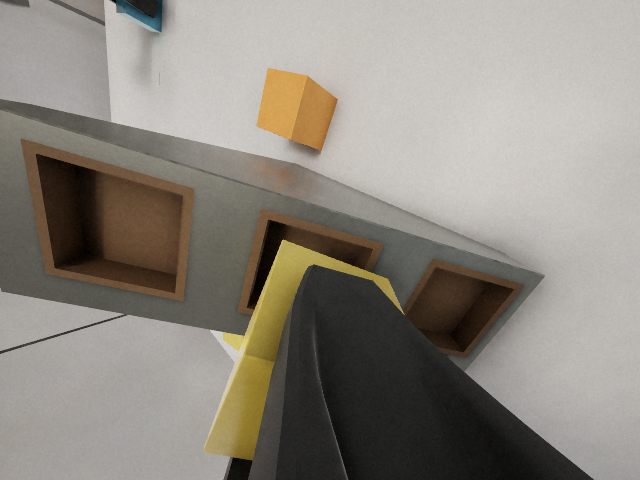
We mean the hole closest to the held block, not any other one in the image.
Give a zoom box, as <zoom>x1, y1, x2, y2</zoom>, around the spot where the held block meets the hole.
<zoom>220, 180, 440, 400</zoom>
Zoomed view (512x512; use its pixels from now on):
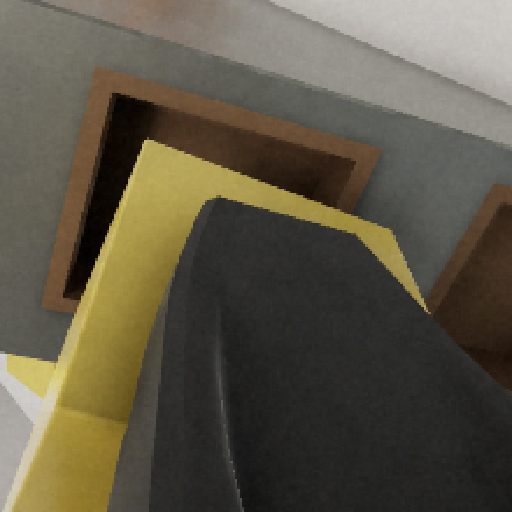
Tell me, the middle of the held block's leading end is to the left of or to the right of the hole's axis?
Right
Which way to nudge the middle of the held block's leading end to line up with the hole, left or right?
Left
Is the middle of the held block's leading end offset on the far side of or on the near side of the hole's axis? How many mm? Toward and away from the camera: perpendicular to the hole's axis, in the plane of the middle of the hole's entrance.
Far side, 0.5 mm
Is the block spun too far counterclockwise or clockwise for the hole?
Clockwise
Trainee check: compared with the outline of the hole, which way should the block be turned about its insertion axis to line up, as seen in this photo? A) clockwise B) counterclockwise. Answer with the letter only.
B
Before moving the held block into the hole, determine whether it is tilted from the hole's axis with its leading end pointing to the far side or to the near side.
Near side
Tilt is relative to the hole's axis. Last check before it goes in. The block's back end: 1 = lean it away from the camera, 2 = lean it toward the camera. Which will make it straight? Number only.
2
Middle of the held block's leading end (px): [222, 279]
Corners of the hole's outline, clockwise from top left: [112, 91], [357, 161], [273, 341], [61, 297]
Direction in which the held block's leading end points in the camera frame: [0.00, -0.46, 0.89]
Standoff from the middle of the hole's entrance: 13.1 mm
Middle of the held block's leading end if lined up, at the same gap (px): [203, 277]
